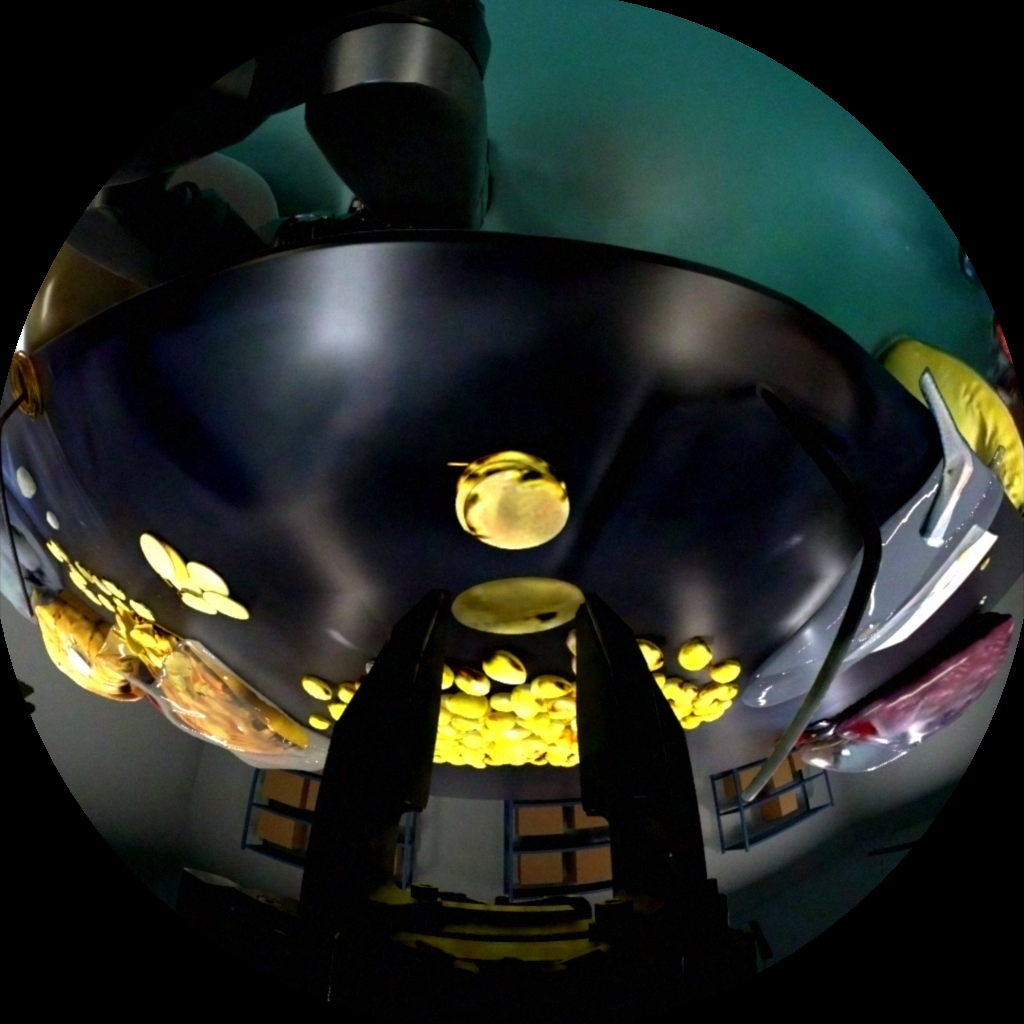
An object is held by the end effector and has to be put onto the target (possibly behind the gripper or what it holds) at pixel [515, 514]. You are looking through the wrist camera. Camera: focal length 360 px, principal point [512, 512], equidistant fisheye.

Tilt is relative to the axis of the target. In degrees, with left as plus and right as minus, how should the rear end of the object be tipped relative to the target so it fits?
+3°

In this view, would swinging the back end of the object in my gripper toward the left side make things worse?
No

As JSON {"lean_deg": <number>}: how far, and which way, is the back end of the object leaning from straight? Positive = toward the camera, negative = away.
{"lean_deg": -12}

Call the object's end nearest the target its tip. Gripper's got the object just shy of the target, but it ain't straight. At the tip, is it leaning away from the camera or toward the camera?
Toward
